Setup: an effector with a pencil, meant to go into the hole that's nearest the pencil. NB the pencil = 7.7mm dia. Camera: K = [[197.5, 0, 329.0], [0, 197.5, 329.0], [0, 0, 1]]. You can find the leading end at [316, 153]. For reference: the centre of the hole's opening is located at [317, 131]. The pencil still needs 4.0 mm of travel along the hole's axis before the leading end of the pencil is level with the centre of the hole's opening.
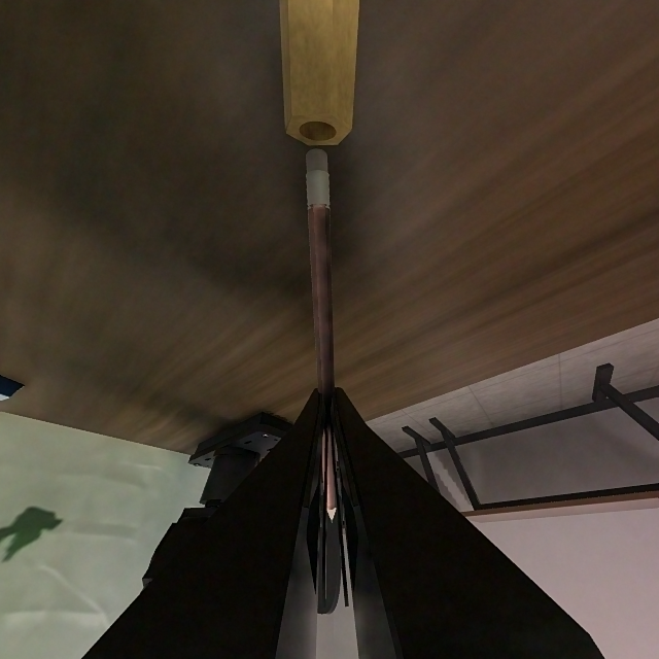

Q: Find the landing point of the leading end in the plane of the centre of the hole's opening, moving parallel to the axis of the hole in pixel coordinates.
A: [316, 136]

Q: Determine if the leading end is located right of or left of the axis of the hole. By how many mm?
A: 0 mm

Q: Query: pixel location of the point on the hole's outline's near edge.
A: [317, 121]

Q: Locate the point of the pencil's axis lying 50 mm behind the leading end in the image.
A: [322, 306]

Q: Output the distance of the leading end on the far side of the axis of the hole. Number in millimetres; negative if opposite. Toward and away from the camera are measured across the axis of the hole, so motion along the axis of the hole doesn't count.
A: +3

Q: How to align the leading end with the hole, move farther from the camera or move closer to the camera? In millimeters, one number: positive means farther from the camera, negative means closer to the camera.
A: -3

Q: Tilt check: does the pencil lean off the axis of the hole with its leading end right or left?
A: left

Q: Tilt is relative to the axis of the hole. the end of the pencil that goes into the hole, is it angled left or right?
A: left

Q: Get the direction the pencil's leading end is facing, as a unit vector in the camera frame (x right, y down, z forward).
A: [-0.03, -0.95, -0.31]

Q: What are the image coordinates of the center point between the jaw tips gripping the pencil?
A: [326, 399]

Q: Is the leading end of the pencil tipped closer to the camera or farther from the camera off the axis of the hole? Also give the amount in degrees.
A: farther, 5°

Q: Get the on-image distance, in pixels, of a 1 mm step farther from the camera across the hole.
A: 1.7

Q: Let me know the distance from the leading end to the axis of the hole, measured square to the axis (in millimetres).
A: 3 mm
